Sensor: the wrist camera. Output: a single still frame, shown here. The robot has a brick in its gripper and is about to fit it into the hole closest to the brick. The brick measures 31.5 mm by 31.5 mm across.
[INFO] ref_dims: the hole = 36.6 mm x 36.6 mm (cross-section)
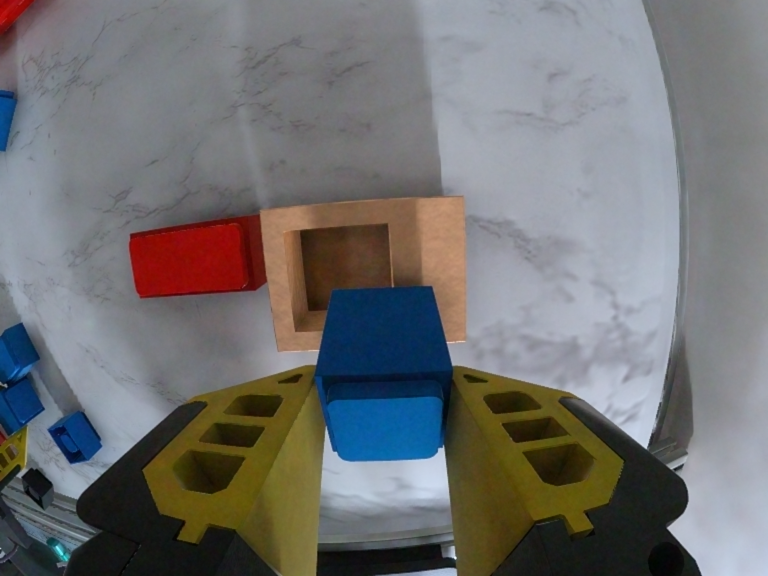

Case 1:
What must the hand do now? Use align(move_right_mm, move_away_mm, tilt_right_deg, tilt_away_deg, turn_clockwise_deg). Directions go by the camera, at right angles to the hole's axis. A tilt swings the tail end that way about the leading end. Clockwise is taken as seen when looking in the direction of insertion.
align(-17.5, -12.0, -3, -16, -1)
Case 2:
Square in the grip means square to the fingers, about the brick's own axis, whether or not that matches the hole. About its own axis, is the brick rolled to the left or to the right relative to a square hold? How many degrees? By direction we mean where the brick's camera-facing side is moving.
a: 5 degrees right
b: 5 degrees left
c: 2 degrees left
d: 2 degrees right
c
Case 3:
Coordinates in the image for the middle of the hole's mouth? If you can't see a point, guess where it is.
x=339, y=279
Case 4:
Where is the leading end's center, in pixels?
x=383, y=328
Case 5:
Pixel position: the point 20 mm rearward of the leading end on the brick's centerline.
x=384, y=369
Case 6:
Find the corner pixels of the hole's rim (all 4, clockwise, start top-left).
x=282, y=231, x=389, y=223, x=395, y=327, x=294, y=332
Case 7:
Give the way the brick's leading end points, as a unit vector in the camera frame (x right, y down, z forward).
[-0.01, -0.50, 0.86]
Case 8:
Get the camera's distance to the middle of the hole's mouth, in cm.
12.2 cm
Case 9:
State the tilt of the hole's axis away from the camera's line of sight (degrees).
14
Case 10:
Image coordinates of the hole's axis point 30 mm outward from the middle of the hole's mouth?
x=327, y=304
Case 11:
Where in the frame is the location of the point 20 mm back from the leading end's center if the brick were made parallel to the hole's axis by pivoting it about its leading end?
x=384, y=352
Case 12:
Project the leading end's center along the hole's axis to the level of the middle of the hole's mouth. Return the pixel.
x=383, y=321
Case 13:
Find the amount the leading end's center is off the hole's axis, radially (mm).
21.2
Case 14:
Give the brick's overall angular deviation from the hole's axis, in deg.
17
